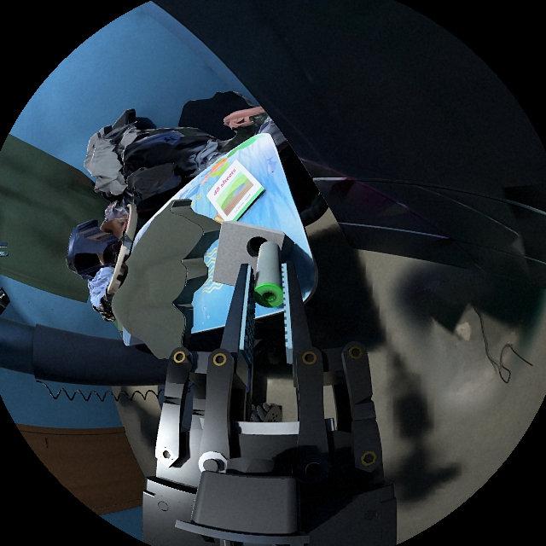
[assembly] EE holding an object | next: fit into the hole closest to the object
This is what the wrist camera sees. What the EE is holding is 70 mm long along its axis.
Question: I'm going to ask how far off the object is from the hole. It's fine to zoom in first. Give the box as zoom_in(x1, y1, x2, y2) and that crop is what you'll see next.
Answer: zoom_in(210, 200, 310, 300)
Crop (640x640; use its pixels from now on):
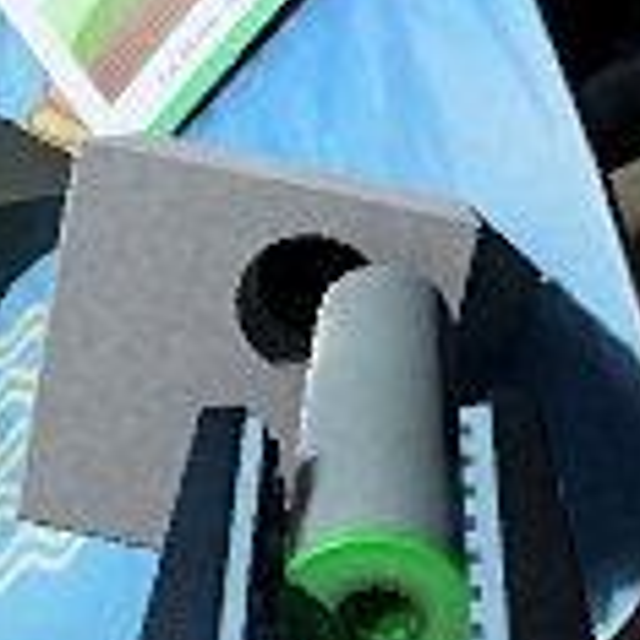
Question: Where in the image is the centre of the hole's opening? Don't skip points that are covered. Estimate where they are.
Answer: (312, 305)
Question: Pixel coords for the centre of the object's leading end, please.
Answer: (386, 318)
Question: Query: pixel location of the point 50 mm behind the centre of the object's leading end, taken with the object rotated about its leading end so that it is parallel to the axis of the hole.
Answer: (384, 394)
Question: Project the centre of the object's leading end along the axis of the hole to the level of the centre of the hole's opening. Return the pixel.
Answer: (386, 310)
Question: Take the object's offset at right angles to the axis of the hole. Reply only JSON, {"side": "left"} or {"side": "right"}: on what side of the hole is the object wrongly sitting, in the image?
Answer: {"side": "right"}
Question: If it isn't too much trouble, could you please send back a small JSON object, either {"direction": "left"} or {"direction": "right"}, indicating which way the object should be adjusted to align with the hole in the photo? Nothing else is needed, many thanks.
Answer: {"direction": "left"}
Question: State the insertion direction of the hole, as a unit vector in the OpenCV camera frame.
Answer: [-0.01, -0.27, 0.96]
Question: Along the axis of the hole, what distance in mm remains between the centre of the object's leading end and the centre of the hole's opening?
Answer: Unclear from nearly end-on: probably 0 to 11 mm. A look from the side would settle it.
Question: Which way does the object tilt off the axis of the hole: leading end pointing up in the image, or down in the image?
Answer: up
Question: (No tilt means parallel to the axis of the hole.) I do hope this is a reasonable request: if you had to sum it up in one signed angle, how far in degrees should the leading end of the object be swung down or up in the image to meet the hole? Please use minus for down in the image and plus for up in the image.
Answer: -16°
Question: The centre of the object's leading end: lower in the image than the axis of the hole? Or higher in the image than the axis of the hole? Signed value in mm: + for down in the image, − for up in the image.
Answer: 0.8
